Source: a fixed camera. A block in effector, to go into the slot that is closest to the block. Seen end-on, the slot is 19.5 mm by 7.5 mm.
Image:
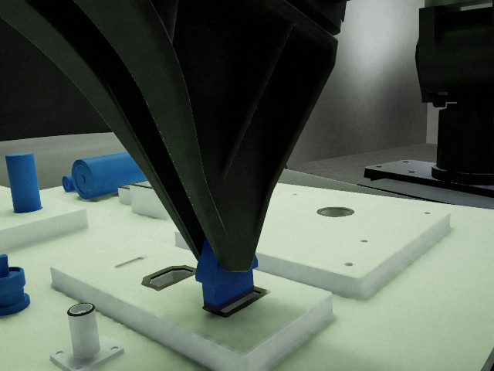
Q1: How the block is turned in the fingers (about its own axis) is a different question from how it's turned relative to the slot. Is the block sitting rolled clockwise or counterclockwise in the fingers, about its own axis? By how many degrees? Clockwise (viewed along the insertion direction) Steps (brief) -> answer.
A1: Across its bottom, its midline runs from x=210, y=309 to x=247, y=289
Square in the fingers, that would run from x=211, y=309 to x=247, y=289
So it's rolled about 2° clockwise
Answer: Clockwise, 2 degrees

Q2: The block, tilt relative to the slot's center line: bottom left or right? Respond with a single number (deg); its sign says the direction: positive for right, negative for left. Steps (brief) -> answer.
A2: Bottom at x=229, y=298
10 mm back along its center line: x=227, y=272
If it were straight, that would be at x=228, y=272
The difference has a component of 0.5 px left
At about 2.91 px/mm, that's 0.5 / 2.91 = 0.2 mm
Its tail end leans asin(0.2 / 10) = 1° that way, so its bottom points right
Answer: 1

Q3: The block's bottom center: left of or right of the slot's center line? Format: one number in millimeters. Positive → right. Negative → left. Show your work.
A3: Bottom at x=229, y=298, slot at x=236, y=299
Gap along the axis ≈ 2.1 mm
Pushed straight in, it lands at x=230, y=304
Its miss has a component of 7.1 px left
Scale that way ≈ 2.83 px/mm
Offset = 7.1 / 2.83 = 2.5 mm
Answer: -2.5

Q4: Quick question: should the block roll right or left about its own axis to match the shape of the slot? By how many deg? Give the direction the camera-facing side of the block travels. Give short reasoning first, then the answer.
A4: Across its bottom, its midline runs from x=210, y=309 to x=247, y=289
Matched to the slot, that would run from x=211, y=309 to x=247, y=289
So it's rolled about 2° left
Answer: Right, 2 degrees

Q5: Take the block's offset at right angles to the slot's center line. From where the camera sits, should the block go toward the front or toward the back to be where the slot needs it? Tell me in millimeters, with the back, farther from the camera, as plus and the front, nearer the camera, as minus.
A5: +3.3 mm
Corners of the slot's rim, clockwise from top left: x=210, y=307, x=246, y=287, x=262, y=292, x=225, y=313
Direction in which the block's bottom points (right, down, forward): [0.07, 0.98, 0.21]
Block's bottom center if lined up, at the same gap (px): x=236, y=294
